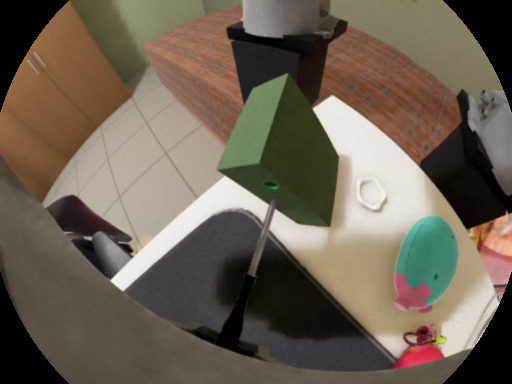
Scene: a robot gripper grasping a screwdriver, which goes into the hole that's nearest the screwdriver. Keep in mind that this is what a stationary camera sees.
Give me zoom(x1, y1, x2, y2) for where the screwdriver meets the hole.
zoom(220, 150, 320, 250)
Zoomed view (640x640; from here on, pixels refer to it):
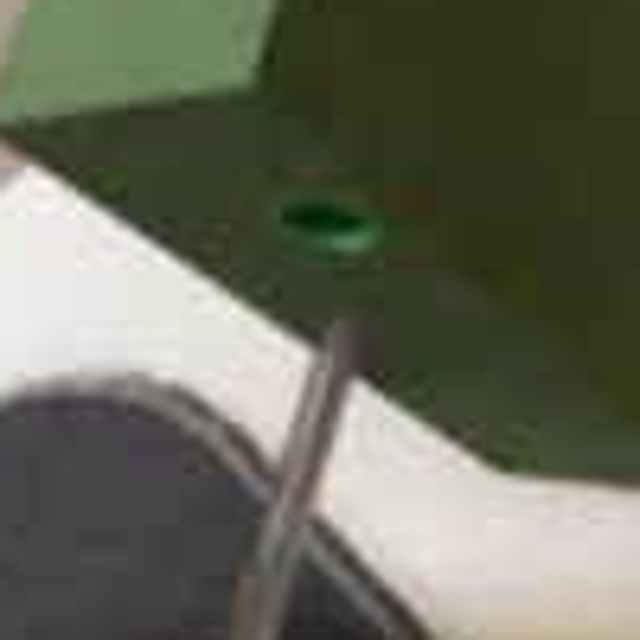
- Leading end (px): (350, 307)
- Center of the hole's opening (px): (326, 226)
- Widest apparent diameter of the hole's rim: 100 px
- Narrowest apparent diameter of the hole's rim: 37 px
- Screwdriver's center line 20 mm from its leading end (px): (269, 577)
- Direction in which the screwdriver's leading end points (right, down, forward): [0.30, -0.91, 0.29]
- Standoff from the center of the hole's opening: 0.33 cm
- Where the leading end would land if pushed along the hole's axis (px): (361, 265)
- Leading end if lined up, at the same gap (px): (314, 269)
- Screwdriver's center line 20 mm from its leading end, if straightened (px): (275, 578)
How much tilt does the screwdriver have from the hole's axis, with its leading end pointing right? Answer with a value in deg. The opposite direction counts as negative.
1
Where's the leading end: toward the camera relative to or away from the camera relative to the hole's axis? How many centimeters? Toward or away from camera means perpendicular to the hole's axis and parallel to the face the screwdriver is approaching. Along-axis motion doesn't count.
Away, 0.56 cm
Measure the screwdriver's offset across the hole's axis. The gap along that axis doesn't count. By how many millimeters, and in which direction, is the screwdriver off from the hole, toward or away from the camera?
5.6 mm away from the camera
